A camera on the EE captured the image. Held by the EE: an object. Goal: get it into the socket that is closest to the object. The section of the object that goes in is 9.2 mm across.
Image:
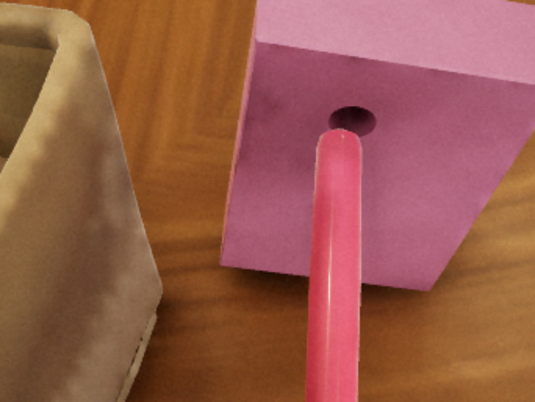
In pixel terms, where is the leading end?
(339, 134)

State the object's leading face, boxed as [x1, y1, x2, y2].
[319, 124, 359, 144]

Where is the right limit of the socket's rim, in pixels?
(376, 122)

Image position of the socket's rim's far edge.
(351, 138)

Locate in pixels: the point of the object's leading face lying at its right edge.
(359, 135)

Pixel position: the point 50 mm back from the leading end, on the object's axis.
(331, 380)

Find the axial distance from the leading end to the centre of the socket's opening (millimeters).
10.5 mm

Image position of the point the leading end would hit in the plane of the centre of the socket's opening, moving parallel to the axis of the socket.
(341, 94)

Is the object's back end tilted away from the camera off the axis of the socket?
yes

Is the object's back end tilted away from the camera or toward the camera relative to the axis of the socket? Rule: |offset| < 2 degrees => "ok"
away

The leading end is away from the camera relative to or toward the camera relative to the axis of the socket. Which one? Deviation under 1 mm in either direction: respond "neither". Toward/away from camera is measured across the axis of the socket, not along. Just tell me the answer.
toward

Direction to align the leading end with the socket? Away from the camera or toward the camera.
away
